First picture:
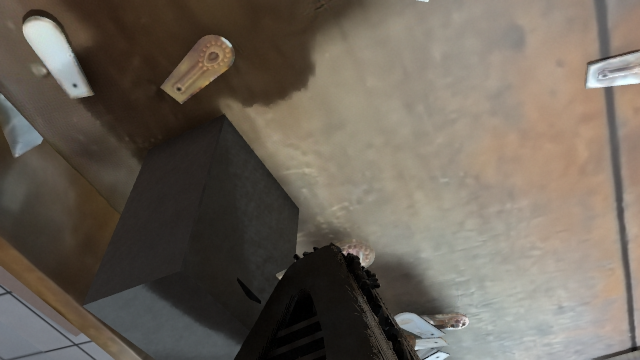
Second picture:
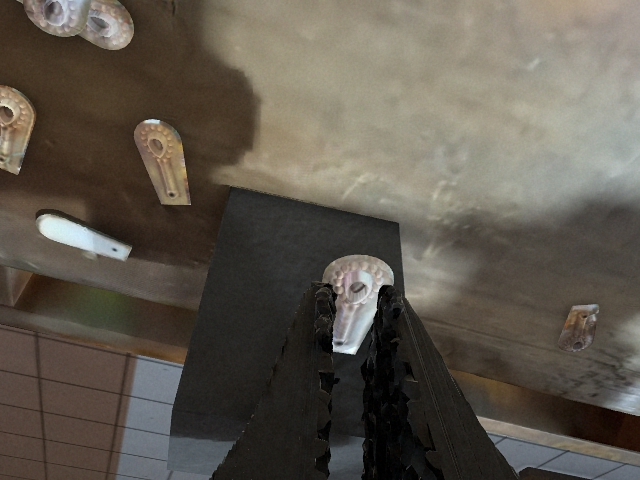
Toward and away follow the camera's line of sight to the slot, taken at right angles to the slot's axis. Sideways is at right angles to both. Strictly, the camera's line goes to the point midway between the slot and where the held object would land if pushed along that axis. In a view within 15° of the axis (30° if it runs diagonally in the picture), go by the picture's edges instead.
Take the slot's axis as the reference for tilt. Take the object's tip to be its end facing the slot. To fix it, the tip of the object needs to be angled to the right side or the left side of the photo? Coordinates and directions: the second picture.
It needs to be angled to the left side.
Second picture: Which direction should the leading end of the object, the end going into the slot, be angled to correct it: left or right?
left
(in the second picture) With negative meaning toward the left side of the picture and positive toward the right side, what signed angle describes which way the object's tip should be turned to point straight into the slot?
-4°
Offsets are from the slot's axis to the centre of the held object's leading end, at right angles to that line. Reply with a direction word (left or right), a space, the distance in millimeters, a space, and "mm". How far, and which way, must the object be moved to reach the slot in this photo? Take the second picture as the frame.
left 1.4 mm
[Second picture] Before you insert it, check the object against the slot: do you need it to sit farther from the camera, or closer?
Closer
